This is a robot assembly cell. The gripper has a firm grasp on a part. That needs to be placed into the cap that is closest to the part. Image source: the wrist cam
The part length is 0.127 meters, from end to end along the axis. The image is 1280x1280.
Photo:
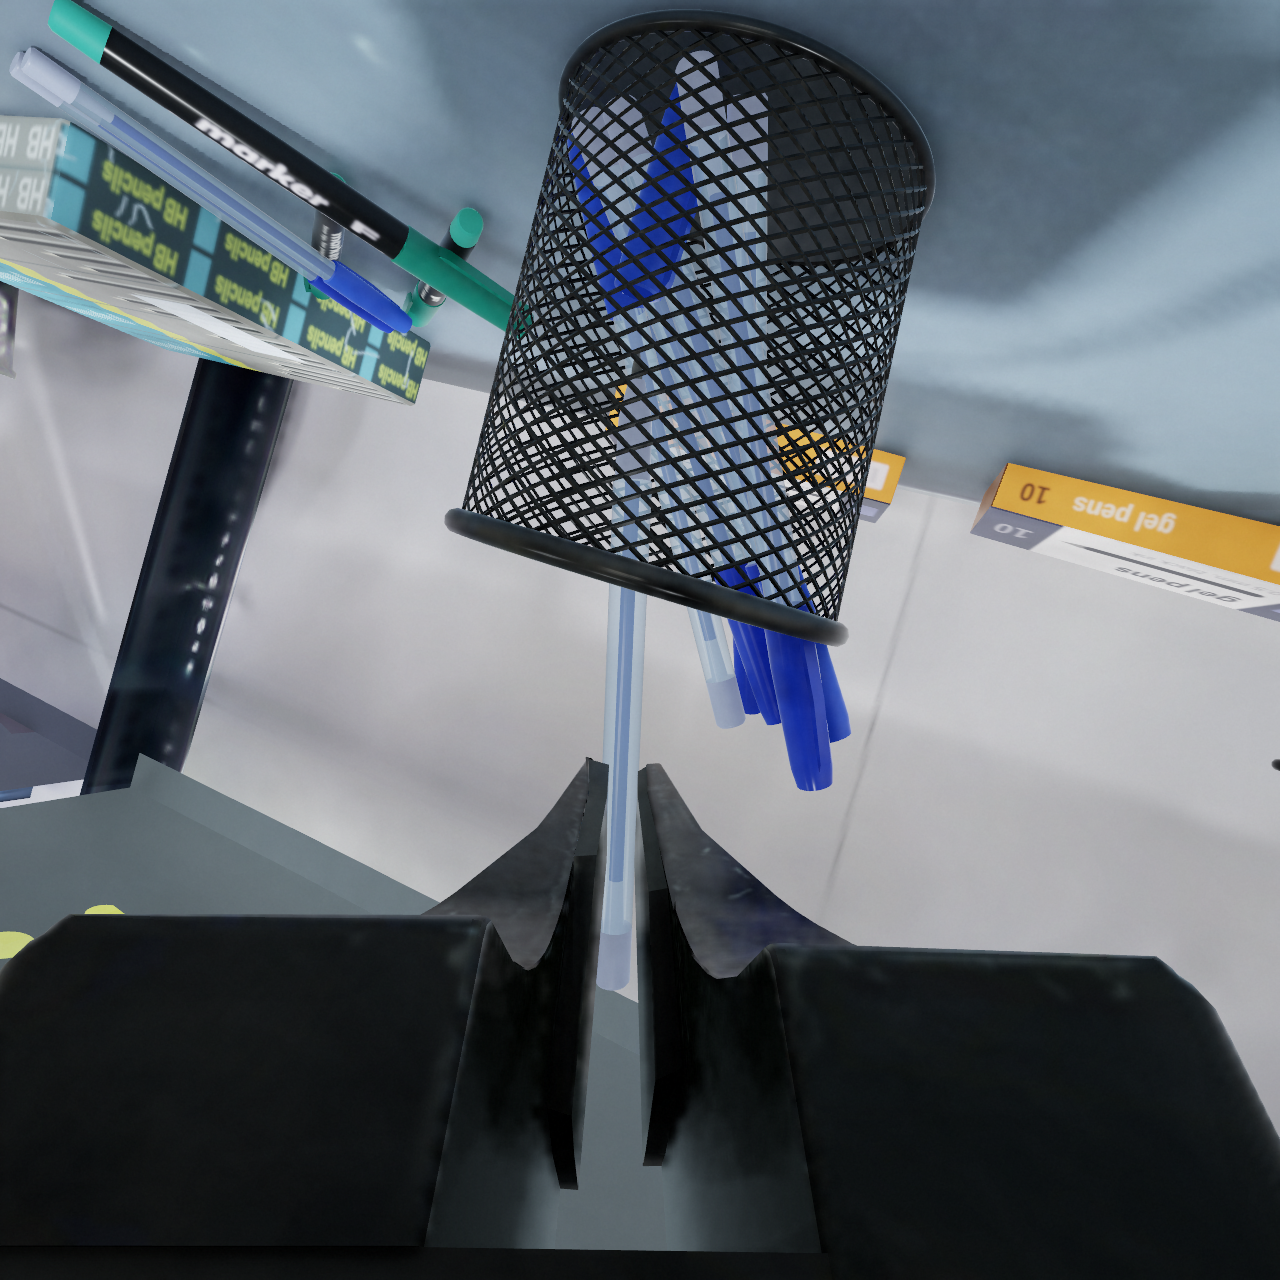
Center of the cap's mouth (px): [637, 292]
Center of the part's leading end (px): [638, 348]
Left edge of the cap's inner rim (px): [618, 285]
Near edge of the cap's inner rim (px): [638, 285]
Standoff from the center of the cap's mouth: 10.8 mm
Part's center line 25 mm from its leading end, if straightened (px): [601, 476]
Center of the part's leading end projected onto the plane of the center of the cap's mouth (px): [654, 291]
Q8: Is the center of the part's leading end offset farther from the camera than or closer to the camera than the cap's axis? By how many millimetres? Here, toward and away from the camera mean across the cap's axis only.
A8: 3.3 mm closer
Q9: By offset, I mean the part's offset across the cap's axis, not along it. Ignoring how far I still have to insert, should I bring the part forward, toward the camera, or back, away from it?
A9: I should bring it back.
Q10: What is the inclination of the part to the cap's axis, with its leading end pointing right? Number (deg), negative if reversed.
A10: -14
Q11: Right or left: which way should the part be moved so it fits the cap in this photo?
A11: left
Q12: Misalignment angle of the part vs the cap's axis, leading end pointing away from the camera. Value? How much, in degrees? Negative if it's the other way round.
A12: 2
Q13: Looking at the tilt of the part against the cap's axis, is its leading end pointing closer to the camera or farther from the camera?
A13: Farther
